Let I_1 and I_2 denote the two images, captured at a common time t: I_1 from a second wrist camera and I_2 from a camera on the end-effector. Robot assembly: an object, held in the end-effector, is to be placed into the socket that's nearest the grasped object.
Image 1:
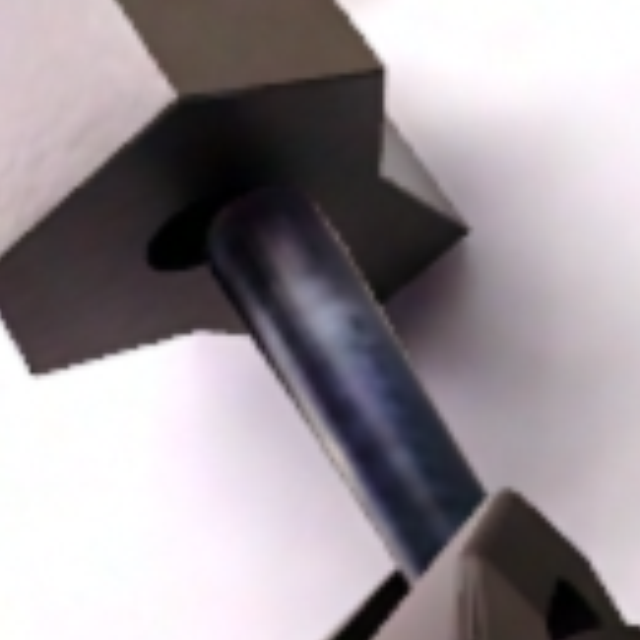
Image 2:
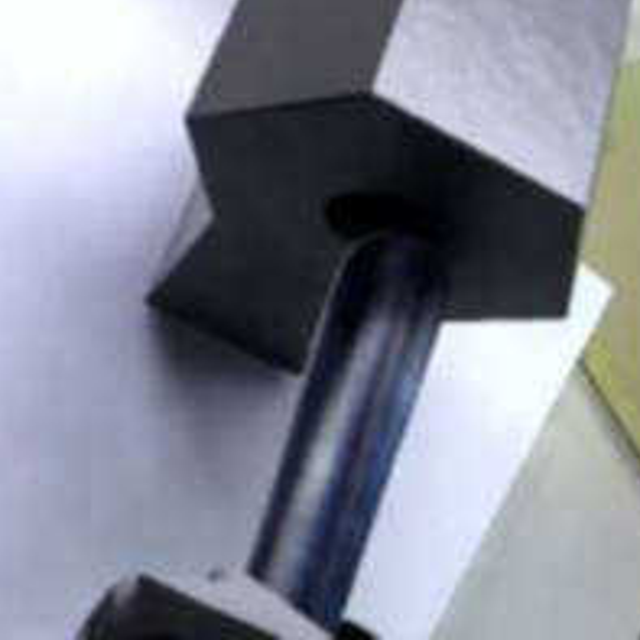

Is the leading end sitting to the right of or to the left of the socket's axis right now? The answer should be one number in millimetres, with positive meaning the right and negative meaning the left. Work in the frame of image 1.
6
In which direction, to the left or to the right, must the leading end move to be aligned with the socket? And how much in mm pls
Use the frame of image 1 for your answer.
6 mm left
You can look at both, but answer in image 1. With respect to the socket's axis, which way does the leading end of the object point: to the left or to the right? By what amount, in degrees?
1 deg right
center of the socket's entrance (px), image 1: (205, 230)
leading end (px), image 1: (250, 215)
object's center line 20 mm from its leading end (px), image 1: (328, 342)
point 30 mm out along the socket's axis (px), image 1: (327, 424)
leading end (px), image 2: (402, 255)
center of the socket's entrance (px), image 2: (381, 225)
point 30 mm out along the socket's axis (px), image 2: (314, 431)
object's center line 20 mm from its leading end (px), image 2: (359, 386)
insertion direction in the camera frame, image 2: [0.28, -0.76, 0.59]
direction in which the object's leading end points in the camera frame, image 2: [0.29, -0.75, 0.60]
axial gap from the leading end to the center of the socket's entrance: 1 mm
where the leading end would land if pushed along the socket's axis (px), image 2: (404, 247)
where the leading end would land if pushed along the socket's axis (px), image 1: (245, 208)
